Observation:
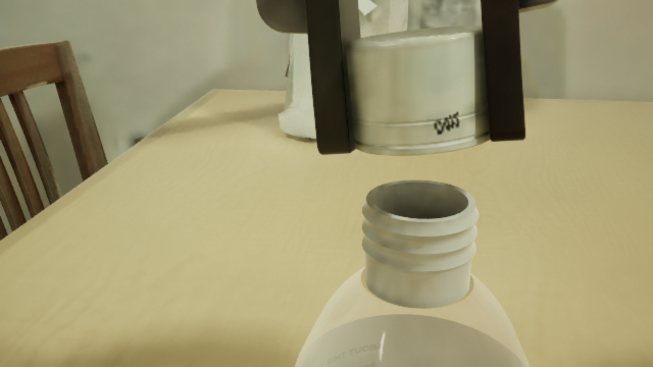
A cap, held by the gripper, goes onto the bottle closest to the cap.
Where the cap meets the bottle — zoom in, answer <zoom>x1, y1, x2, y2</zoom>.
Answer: <zoom>270, 0, 610, 340</zoom>
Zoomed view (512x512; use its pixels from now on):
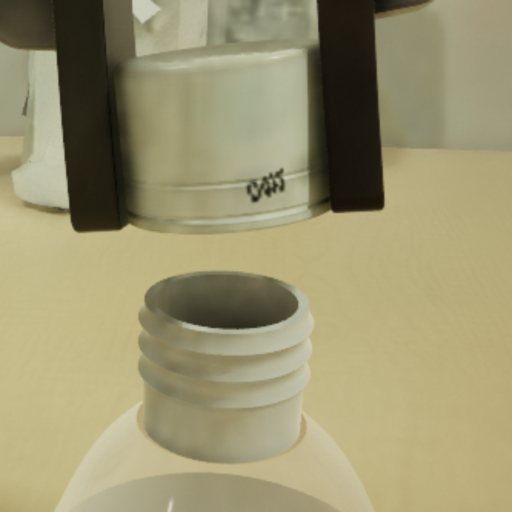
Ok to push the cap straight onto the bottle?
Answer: Not yet. Tilt the cap's rear end 6.9° right and 4.4° to the near side, pivoting on its bottom. Move the cap 3.3 mm to the near side. Then push it straight on.
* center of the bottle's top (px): (226, 299)
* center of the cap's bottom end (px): (230, 207)
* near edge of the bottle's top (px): (224, 334)
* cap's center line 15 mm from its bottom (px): (222, 108)
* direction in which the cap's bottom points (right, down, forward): [0.12, 0.95, 0.27]
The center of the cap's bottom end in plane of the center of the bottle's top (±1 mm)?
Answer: no
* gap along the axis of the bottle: 13.7 mm
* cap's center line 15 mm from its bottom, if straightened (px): (235, 109)
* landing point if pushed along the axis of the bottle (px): (227, 291)
